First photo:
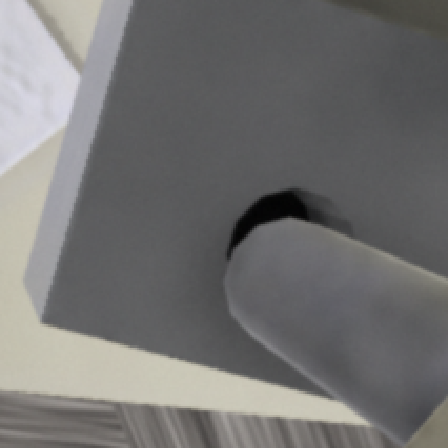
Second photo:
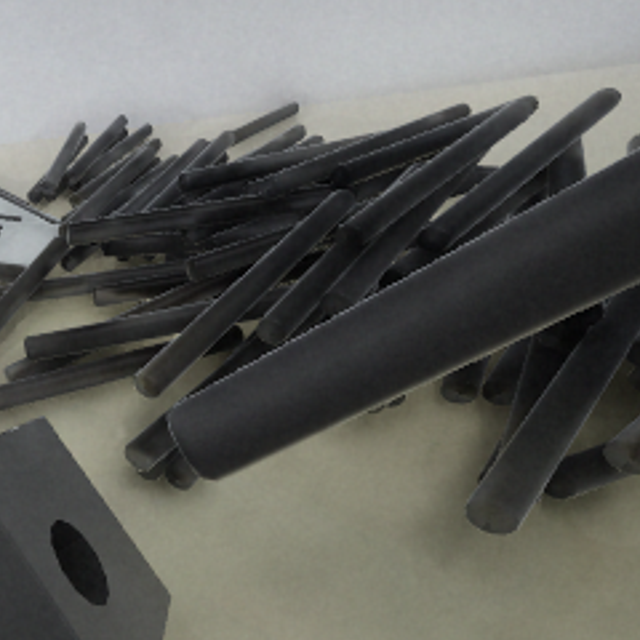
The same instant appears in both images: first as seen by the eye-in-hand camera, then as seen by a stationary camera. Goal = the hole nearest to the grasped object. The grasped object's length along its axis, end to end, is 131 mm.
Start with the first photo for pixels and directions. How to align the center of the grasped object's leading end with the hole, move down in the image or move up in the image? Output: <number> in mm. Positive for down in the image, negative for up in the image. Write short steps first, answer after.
Leading end at (281, 278), hole at (293, 255)
Gap along the axis ≈ 21.8 mm
Pushed straight in, it lands at (235, 251)
Its miss has a component of 5.2 px up in the image
Scale that way ≈ 9.91 px/mm
Offset = 5.2 / 9.91 = 0.5 mm
=> 0.5
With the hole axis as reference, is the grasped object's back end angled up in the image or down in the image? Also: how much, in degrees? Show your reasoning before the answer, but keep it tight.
Leading end at (281, 278)
30 mm back along its center line: (406, 349)
If it were straight, that would be at (374, 333)
The difference has a component of 17.4 px down in the image
At about 14.39 px/mm, that's 17.4 / 14.39 = 1.2 mm
Its back end leans asin(1.2 / 30) = 2° that way, so its leading end points up in the image
=> Down, 2°
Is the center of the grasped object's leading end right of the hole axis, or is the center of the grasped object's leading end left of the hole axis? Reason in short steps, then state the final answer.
Leading end at (281, 278), hole at (293, 255)
Gap along the axis ≈ 21.8 mm
Pushed straight in, it lands at (235, 251)
Its miss has a component of 57.4 px left
Scale that way ≈ 9.82 px/mm
Offset = 57.4 / 9.82 = 5.8 mm
=> Left
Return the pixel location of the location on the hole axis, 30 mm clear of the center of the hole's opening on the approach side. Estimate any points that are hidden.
(372, 295)
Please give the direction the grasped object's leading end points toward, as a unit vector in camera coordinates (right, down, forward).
[-0.28, -0.18, 0.94]
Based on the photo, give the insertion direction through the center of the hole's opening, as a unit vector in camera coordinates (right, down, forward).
[-0.21, -0.14, 0.97]
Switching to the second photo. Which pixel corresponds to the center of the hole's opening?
(80, 561)
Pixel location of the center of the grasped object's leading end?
(184, 448)
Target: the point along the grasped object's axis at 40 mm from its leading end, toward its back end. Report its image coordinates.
(544, 263)
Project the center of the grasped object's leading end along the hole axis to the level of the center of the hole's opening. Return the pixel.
(55, 530)
